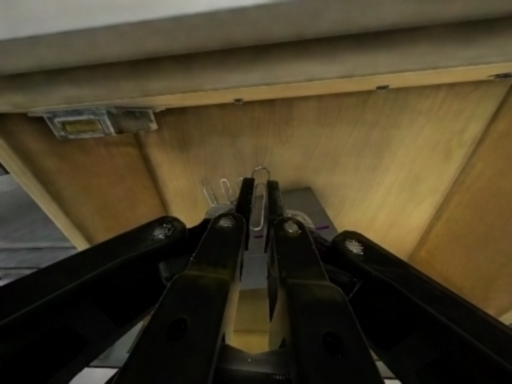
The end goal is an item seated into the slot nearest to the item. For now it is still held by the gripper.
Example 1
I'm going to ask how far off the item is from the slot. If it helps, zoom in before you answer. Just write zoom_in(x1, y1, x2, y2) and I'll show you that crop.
zoom_in(200, 180, 300, 280)
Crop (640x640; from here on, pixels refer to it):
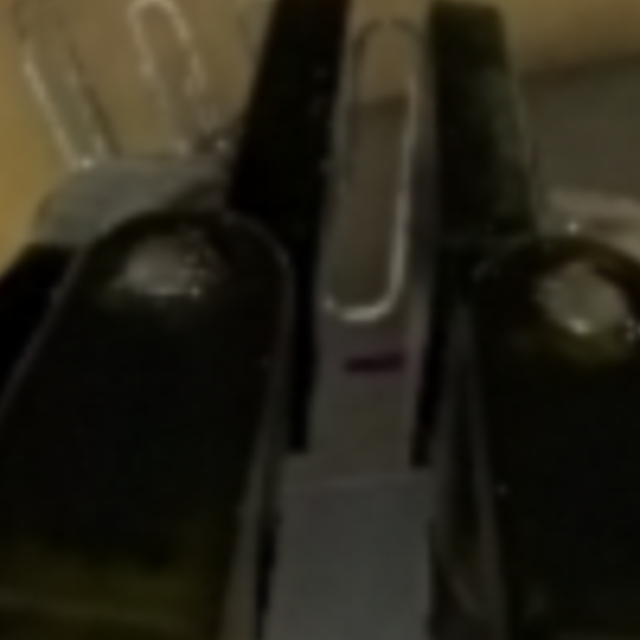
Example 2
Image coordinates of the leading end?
[352, 318]
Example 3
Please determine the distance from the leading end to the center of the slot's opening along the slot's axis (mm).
14 mm
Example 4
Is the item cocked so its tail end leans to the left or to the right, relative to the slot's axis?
right
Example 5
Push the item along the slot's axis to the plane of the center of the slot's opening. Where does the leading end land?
[380, 407]
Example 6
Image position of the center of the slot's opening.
[388, 362]
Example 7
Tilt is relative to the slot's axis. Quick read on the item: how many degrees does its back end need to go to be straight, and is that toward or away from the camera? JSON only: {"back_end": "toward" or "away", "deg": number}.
{"back_end": "away", "deg": 4}
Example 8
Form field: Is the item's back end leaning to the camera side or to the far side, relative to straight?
The back end leans 4° to the camera side.
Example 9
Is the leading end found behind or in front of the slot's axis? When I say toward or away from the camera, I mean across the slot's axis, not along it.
in front
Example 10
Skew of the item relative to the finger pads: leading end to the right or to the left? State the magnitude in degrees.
0 degrees
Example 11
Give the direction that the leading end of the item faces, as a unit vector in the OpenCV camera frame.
[-0.08, 0.88, 0.48]
